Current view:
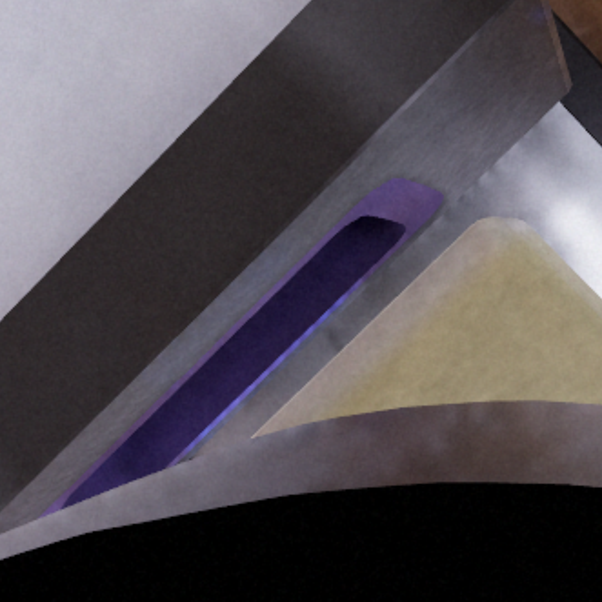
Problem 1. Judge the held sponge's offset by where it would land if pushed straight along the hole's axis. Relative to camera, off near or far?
Near
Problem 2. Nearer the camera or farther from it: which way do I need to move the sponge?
Farther from it.
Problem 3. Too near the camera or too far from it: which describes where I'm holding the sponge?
Too near the camera.
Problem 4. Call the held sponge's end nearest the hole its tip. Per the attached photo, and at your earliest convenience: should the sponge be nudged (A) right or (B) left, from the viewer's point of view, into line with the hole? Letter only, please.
B
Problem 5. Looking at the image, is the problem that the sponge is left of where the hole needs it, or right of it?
It's right of it.
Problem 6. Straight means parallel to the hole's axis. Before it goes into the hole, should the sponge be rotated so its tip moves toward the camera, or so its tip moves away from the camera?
It should be rotated so its tip moves away from the camera.
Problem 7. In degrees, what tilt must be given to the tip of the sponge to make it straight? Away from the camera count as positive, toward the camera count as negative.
+5°
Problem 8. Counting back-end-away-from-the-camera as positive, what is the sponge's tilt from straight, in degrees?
5 degrees
